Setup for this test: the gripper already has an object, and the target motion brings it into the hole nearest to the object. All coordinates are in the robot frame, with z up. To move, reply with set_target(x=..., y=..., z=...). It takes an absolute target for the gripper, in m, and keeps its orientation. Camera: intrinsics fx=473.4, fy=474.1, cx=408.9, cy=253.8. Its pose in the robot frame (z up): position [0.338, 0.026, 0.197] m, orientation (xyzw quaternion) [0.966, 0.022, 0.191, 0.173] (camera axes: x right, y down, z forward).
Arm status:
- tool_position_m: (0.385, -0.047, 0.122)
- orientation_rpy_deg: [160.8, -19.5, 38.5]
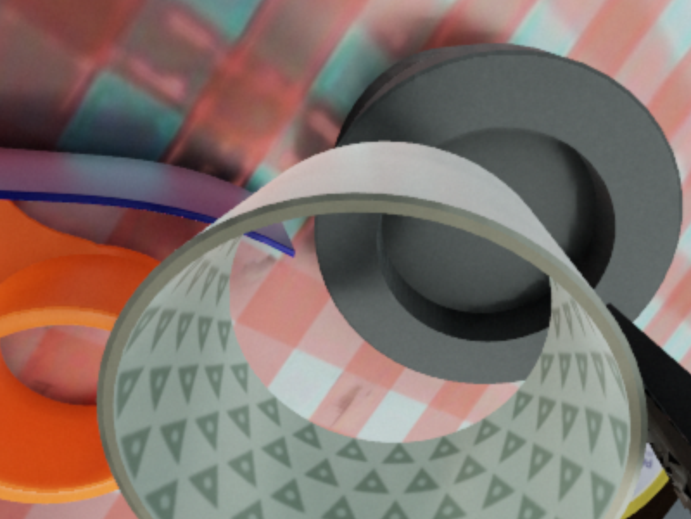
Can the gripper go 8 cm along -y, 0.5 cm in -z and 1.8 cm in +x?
set_target(x=0.403, y=-0.127, z=0.117)
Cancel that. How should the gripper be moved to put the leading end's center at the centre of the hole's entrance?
set_target(x=0.439, y=-0.046, z=0.079)
